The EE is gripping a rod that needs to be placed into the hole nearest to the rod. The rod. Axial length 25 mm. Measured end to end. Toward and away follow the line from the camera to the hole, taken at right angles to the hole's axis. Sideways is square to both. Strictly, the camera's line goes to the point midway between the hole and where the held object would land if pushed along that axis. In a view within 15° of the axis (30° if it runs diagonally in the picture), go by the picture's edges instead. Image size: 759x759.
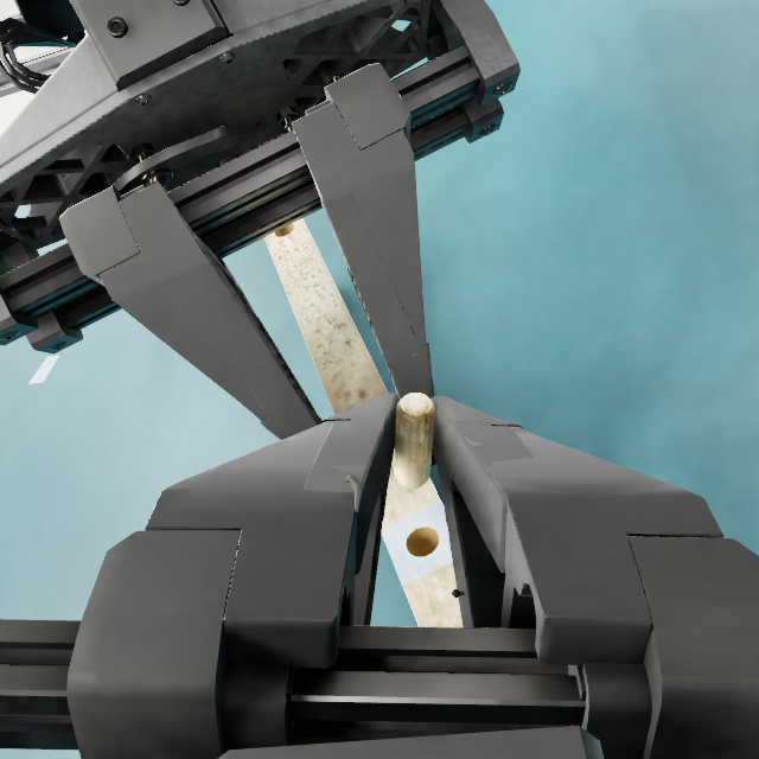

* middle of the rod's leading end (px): [411, 477]
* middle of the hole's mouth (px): [422, 541]
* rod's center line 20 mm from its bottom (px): [415, 419]
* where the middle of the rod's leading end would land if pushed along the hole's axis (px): [430, 514]
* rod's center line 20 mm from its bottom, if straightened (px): [383, 420]
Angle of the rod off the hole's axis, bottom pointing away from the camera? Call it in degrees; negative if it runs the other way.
9
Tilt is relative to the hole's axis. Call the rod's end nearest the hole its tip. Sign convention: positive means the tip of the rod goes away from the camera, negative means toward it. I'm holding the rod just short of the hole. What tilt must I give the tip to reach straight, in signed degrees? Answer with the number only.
-9
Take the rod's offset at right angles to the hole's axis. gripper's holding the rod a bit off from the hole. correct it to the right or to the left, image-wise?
to the left
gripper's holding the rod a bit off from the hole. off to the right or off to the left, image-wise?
to the right
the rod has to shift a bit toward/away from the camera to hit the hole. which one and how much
toward, 6 mm
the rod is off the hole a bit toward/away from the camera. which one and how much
away, 6 mm
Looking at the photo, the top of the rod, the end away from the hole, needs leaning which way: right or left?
left
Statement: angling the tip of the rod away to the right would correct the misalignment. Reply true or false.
true
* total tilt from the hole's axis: 19°
